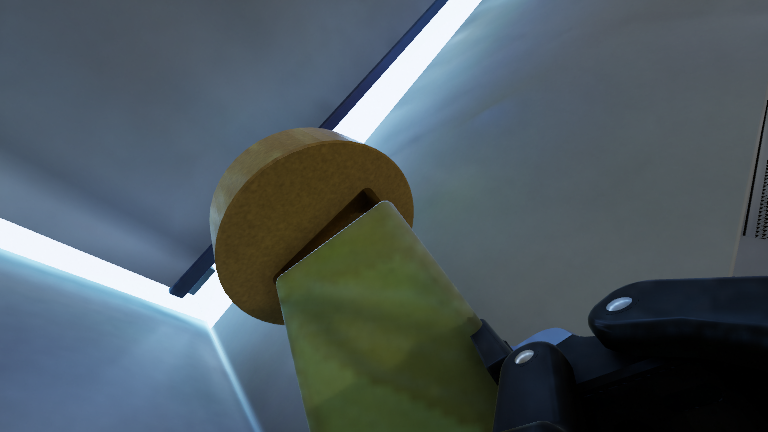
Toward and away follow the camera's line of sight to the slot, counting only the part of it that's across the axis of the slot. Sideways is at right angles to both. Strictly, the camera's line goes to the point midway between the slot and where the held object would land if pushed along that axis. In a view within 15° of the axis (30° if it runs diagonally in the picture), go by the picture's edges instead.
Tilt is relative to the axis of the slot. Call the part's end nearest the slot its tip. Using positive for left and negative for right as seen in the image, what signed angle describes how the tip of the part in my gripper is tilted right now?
-11.4°
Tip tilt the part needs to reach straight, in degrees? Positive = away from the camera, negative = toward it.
+9.9°
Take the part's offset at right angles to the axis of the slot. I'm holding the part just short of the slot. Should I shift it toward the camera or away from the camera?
I should shift it away from the camera.
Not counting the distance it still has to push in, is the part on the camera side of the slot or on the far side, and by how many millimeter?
On the camera side, 4.6 mm.
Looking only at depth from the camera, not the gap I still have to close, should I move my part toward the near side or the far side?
Toward the far side.
